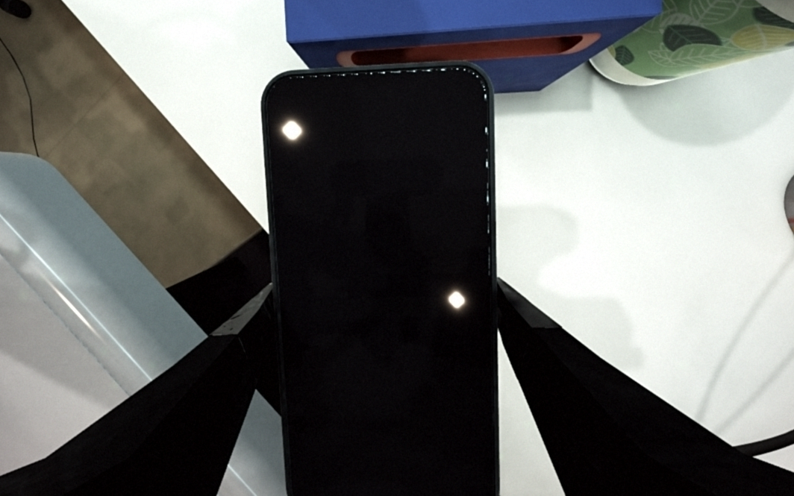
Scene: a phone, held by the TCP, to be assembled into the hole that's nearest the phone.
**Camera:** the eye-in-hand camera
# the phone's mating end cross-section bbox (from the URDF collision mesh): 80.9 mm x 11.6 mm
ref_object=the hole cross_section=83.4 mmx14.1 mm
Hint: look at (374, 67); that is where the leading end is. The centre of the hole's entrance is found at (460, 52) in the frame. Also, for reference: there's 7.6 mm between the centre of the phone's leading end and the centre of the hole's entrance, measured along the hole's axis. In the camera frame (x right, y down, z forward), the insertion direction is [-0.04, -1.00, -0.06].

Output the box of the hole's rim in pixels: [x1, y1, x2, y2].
[352, 35, 580, 66]

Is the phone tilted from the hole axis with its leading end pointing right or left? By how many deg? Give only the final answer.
0°

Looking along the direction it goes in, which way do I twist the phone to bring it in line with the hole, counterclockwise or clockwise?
Twist it 2° counterclockwise.

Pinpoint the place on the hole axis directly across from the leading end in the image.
(461, 73)

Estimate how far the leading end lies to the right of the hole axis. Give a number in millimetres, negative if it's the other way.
-31

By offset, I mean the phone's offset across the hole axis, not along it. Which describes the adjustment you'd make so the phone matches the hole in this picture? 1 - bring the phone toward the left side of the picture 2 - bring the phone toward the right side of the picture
2

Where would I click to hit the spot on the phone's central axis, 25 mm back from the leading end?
(377, 140)

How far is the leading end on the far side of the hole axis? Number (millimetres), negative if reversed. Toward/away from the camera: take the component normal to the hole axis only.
-13

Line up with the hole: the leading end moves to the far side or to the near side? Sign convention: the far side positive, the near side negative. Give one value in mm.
13

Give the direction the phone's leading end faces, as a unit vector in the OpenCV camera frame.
[-0.04, -1.00, -0.06]

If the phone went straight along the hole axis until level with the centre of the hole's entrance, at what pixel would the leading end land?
(373, 45)
